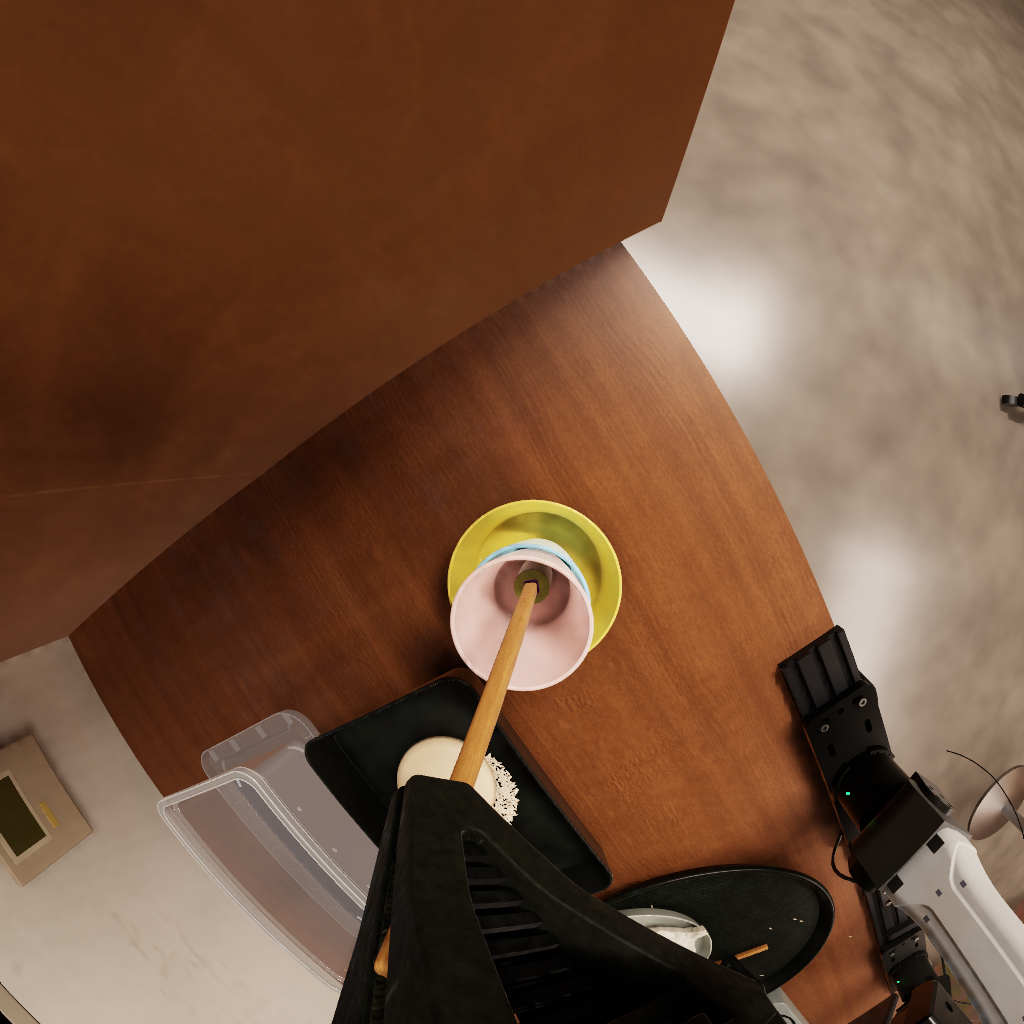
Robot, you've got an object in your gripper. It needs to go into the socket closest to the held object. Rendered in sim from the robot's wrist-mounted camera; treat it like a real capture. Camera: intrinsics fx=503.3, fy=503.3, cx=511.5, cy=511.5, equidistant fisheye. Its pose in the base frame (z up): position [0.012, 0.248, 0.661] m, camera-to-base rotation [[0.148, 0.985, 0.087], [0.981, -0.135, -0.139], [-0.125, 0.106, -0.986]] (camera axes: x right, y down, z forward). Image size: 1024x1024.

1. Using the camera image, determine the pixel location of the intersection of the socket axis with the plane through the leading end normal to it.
(528, 596)

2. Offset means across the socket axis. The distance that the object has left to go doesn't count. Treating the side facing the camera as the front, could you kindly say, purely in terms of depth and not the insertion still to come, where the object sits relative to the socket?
In front of it

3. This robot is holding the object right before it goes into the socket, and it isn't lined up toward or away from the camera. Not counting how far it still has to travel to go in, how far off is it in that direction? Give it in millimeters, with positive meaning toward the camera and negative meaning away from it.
+4.8 mm

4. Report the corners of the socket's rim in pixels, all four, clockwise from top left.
(523, 581), (537, 579), (539, 593), (525, 594)

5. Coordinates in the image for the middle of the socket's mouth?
(531, 587)

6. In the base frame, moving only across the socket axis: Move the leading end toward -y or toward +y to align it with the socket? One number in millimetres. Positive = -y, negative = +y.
2.0

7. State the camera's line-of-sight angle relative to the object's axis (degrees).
15.6

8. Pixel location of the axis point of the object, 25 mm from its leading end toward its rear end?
(526, 600)

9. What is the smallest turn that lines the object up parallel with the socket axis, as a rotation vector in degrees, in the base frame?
[0, 0, 0]

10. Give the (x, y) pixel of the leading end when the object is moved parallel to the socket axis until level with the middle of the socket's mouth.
(533, 579)

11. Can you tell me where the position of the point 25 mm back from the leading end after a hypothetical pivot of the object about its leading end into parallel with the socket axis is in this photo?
(526, 600)

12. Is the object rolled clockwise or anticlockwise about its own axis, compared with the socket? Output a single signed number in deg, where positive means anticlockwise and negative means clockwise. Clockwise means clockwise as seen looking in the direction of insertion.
-5.1

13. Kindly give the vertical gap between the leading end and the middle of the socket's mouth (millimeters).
20.3

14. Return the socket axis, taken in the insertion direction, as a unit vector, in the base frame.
[0.00, 0.00, -1.00]

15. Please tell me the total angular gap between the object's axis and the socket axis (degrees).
0.1
